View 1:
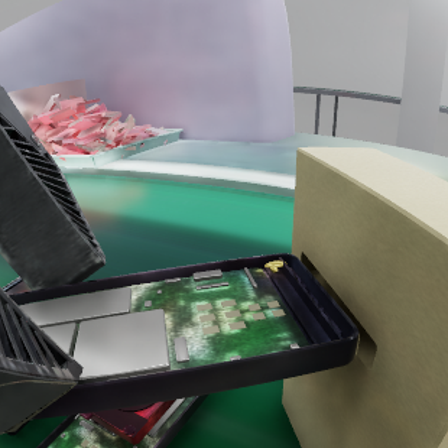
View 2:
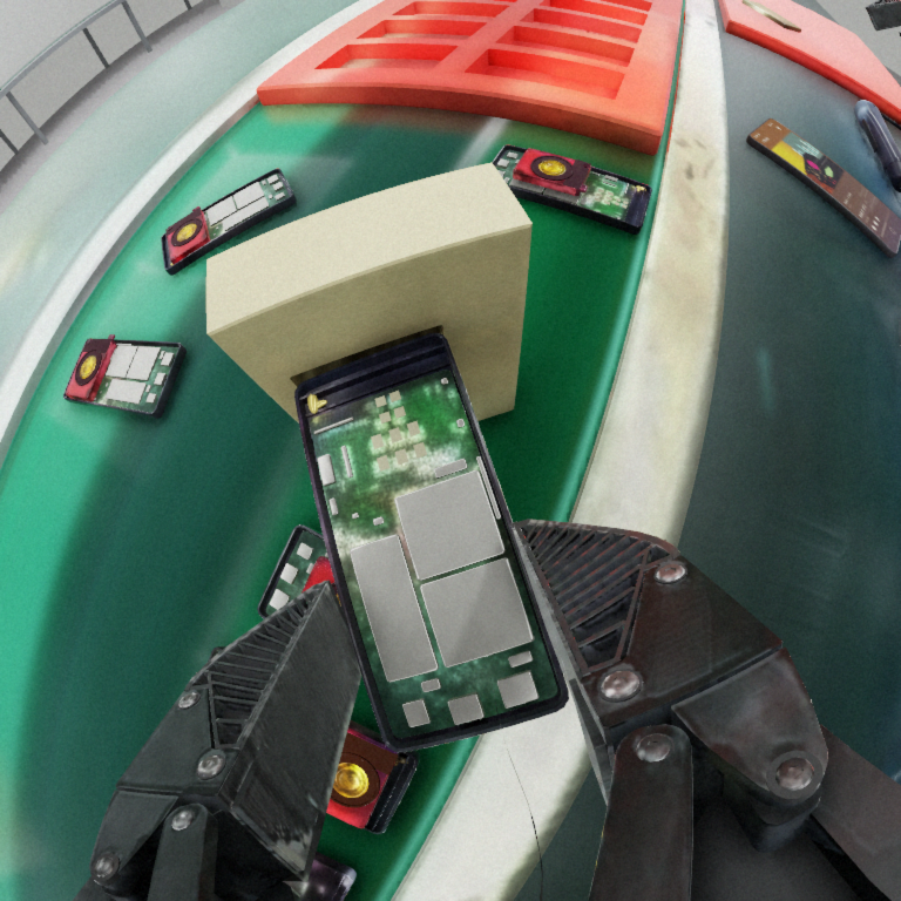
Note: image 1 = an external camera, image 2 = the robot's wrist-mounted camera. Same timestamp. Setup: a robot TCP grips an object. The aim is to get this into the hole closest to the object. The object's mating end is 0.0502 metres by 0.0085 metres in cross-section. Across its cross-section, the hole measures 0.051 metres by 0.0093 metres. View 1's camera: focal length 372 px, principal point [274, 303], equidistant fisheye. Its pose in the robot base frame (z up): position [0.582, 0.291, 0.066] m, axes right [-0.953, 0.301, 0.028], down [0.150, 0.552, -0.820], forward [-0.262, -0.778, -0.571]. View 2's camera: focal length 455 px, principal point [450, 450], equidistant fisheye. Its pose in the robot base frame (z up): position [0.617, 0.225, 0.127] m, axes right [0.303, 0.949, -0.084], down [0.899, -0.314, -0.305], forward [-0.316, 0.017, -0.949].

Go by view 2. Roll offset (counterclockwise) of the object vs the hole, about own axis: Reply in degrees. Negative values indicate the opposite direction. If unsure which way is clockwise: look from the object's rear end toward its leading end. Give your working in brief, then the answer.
Across its leading end, its midline runs from [300, 388] to [441, 335]
Matched to the hole, that would run from [299, 387] to [441, 338]
So it's rolled about 3° counterclockwise
Answer: 3

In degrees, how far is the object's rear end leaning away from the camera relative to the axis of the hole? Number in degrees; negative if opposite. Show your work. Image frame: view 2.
Leading end at [369, 362]
50 mm back along its center line: [413, 516]
If it were straight, that would be at [413, 515]
The difference has a component of 0.3 px farther from the camera
At about 0.77 px/mm, that's 0.3 / 0.77 = 0.4 mm
Its rear end leans asin(0.4 / 50) = 0° that way
Answer: 0

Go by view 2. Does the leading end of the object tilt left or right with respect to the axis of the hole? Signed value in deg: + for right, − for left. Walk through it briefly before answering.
Leading end at [369, 362]
50 mm back along its center line: [413, 516]
If it were straight, that would be at [413, 515]
The difference has a component of 0.3 px left
At about 3.69 px/mm, that's 0.3 / 3.69 = 0.1 mm
Its rear end leans asin(0.1 / 50) = 0° that way
Answer: 0

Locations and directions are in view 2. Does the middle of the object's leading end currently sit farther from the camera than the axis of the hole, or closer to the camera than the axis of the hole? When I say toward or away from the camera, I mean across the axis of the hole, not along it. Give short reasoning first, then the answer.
View 2: leading end at [369, 362], hole at [367, 357]
View 1: leading end at [322, 298], hole at [331, 303]
Let g be the gap along the axis, d the offset away from view 2's camera, and s the offset to the right in view 2
s ≈ 0.0 mm
In view 2 it looks 1.5 mm out along the axis: 0.84 g + 0.54 d = 1.5
In view 1 it looks -1.7 mm across the axis (down is positive): 0.72 d + 0.69 s = -1.7
Solving: g = 3.3 mm, d = -2.4 mm
Answer: closer
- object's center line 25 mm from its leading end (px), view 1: [236, 312]
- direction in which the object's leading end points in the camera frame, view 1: [0.95, -0.15, 0.26]
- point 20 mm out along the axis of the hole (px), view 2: [382, 411]
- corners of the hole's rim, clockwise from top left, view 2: [289, 377], [442, 324], [445, 339], [299, 390]
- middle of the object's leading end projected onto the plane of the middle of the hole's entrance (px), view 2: [366, 353]
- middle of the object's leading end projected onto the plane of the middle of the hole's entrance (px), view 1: [332, 296]

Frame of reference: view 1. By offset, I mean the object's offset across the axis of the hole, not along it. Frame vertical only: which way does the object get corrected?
Toward the bottom
